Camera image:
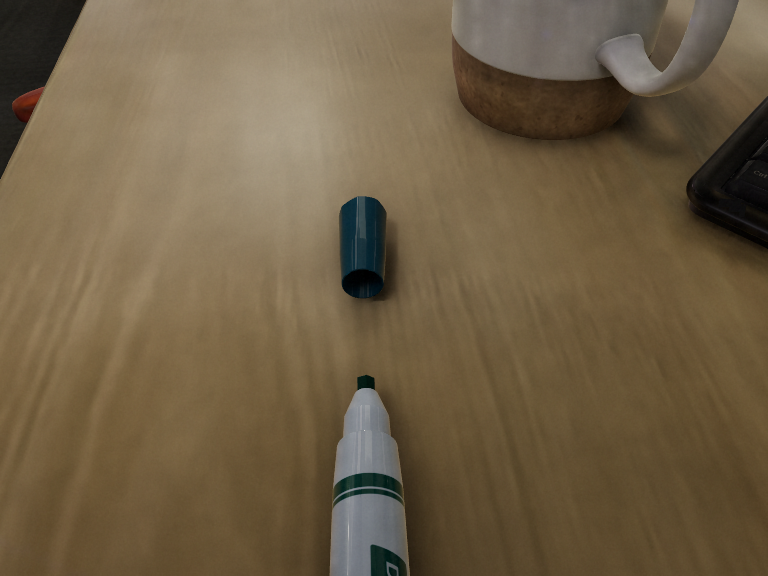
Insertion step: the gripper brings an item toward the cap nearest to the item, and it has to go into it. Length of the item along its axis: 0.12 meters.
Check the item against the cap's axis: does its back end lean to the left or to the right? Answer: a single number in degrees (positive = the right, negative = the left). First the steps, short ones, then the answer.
Leading end at [364, 375]
50 mm back along its center line: [366, 543]
If it were straight, that would be at [364, 548]
The difference has a component of 2.5 px to the right
At about 4.33 px/mm, that's 2.5 / 4.33 = 0.6 mm
Its back end leans asin(0.6 / 50) = 1° that way, so its leading end points to the left
Final answer: 1

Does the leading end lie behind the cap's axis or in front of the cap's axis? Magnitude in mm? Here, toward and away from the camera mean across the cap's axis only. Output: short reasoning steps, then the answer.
Leading end at [364, 375], cap at [362, 284]
Gap along the axis ≈ 39.8 mm
Pushed straight in, it lands at [363, 277]
Its miss has a component of 6.8 px toward the viewer
Scale that way ≈ 2.19 px/mm
Offset = 6.8 / 2.19 = 3.1 mm
Final answer: In front, 3.1 mm

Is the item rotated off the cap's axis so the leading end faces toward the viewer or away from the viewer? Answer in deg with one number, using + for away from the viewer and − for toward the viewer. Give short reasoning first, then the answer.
If it were straight, the item would be seen about 53° from end-on
It's seen about 50° from end-on
Its back end leans 53 - 50 = 3° toward the viewer, so its leading end points away from the viewer
Final answer: 3

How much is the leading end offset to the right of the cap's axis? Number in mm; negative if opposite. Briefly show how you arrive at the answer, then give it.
Leading end at [364, 375], cap at [362, 284]
Gap along the axis ≈ 39.8 mm
Pushed straight in, it lands at [363, 277]
Its miss has a component of 1.2 px to the right
Scale that way ≈ 3.08 px/mm
Offset = 1.2 / 3.08 = 0.4 mm
Final answer: 0.4
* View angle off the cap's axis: 45°
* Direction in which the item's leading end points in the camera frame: [-0.03, -0.68, 0.73]
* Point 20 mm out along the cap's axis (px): [362, 330]
